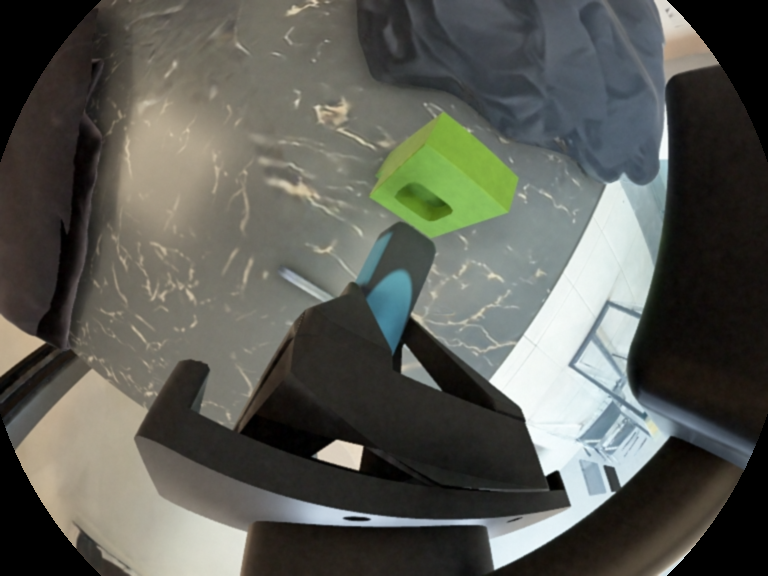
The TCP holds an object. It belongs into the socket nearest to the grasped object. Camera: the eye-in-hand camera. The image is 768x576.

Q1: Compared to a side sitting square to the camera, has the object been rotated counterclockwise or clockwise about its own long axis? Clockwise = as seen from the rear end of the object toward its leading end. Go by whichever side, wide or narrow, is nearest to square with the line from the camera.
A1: Clockwise
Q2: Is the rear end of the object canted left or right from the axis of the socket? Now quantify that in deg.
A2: Right, 1 degree
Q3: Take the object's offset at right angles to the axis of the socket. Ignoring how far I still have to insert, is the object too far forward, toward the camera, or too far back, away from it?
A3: It's too far back.
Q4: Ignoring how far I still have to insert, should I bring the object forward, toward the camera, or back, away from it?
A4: I should bring it forward.
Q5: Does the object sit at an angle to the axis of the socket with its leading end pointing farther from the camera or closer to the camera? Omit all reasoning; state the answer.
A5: Farther
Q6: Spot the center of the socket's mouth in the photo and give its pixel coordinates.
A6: (422, 203)
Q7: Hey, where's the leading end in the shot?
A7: (410, 236)
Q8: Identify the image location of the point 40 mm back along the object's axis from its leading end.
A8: (377, 306)
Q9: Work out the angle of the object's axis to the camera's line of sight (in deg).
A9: 61 degrees
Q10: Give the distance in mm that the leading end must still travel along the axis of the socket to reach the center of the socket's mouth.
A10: 17.7 mm
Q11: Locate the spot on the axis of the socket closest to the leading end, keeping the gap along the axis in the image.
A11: (408, 231)
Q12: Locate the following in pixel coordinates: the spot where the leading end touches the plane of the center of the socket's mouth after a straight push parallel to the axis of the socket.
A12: (423, 209)
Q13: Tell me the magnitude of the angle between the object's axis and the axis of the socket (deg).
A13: 5 degrees
